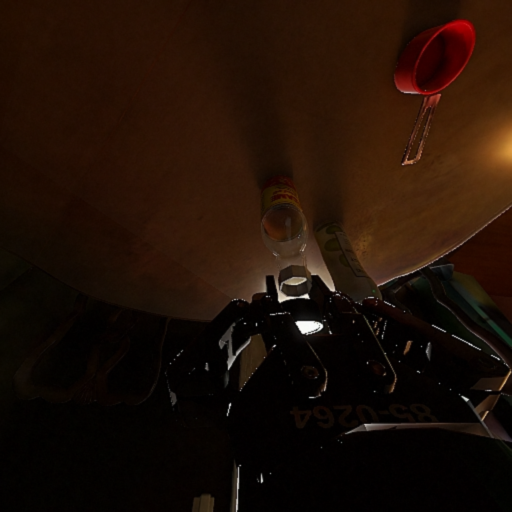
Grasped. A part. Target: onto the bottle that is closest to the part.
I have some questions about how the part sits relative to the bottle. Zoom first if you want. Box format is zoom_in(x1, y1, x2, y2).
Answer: zoom_in(250, 260, 350, 360)
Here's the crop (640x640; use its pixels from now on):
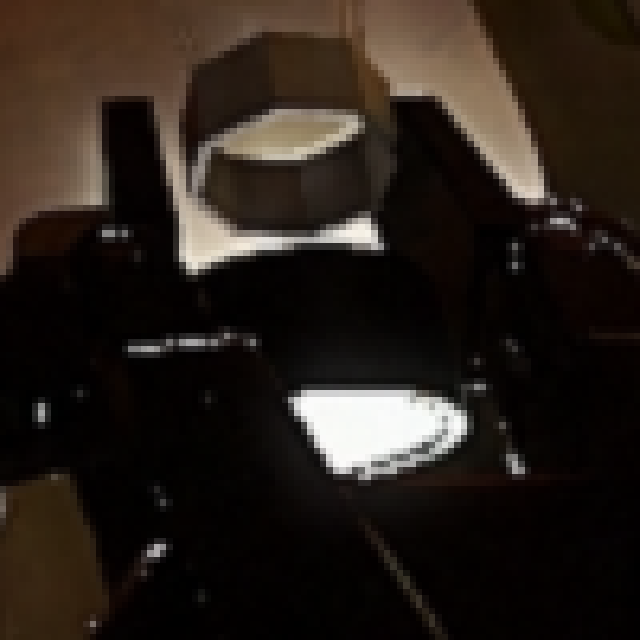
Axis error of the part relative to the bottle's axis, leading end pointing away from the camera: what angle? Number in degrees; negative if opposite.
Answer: -9.0
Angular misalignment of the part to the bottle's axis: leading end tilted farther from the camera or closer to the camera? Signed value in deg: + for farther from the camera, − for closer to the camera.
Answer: -9.0
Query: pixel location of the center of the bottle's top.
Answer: (297, 178)
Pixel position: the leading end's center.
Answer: (290, 302)
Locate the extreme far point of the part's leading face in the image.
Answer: (300, 353)
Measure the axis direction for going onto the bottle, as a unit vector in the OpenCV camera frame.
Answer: [0.01, -0.68, 0.74]
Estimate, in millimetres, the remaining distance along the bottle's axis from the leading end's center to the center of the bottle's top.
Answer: 18.4 mm
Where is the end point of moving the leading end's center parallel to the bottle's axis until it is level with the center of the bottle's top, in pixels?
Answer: (271, 184)
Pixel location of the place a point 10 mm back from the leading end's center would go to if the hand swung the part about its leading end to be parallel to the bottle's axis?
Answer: (302, 376)
